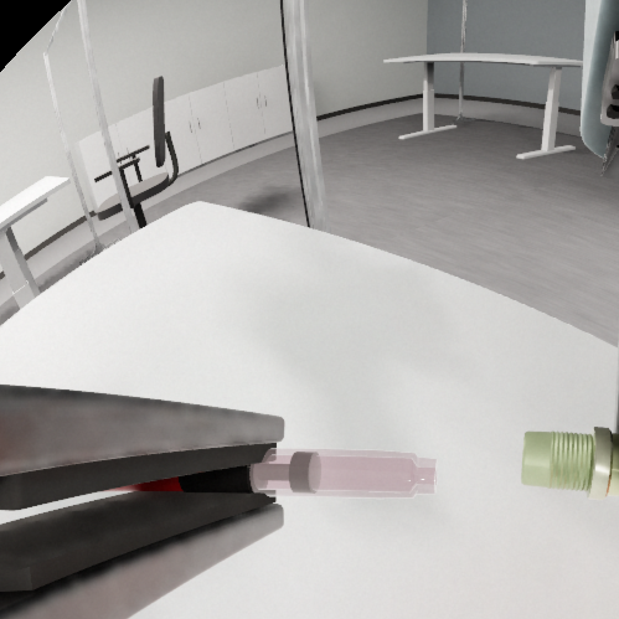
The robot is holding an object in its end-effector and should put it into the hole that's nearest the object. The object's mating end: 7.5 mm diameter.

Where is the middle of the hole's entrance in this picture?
[523, 458]

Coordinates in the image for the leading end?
[436, 476]

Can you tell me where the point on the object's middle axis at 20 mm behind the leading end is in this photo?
[313, 472]

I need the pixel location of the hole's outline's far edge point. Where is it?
[523, 458]

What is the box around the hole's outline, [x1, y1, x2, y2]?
[521, 434, 524, 481]

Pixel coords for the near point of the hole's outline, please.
[522, 457]

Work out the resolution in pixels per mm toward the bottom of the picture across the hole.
6.5

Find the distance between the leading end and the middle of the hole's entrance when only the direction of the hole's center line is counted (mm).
13.2

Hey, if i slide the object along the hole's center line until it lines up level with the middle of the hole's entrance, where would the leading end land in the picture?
[521, 481]

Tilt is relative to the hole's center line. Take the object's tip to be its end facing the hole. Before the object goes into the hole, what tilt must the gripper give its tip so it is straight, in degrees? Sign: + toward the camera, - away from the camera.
+6°

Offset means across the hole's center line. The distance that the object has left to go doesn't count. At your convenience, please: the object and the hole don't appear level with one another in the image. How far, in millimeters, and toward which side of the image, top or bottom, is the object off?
Toward the bottom, 3.5 mm

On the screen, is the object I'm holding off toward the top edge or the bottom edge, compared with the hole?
bottom
